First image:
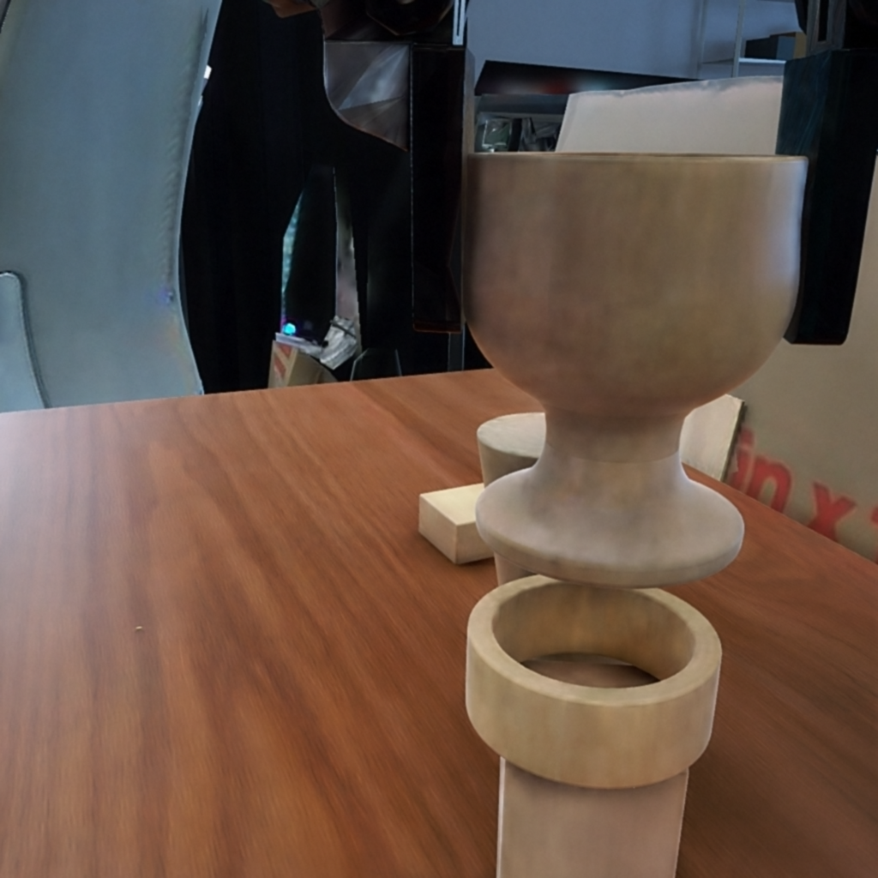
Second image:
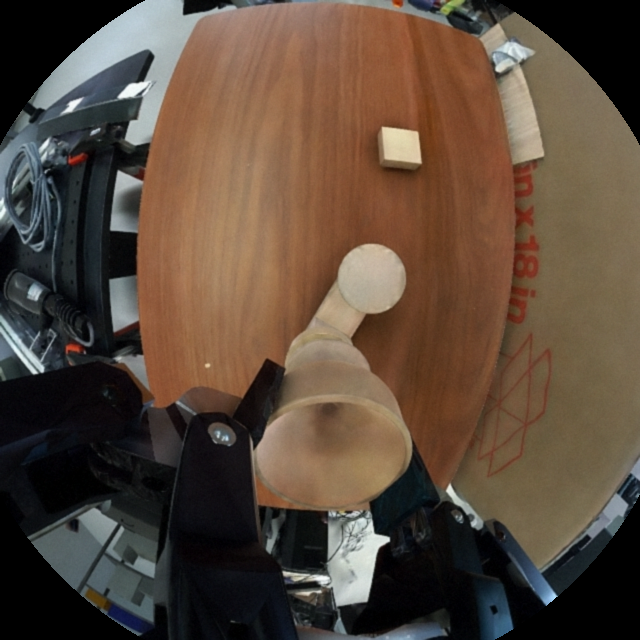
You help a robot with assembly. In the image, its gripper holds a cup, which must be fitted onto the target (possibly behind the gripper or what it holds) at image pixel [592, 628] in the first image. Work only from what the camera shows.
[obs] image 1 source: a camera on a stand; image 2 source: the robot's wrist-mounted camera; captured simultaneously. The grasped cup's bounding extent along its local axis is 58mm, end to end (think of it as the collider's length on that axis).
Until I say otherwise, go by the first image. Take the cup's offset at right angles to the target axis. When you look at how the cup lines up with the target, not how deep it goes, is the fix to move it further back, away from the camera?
No

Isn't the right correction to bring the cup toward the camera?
Yes

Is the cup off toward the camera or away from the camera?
away from the camera

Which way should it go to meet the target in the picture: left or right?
Left
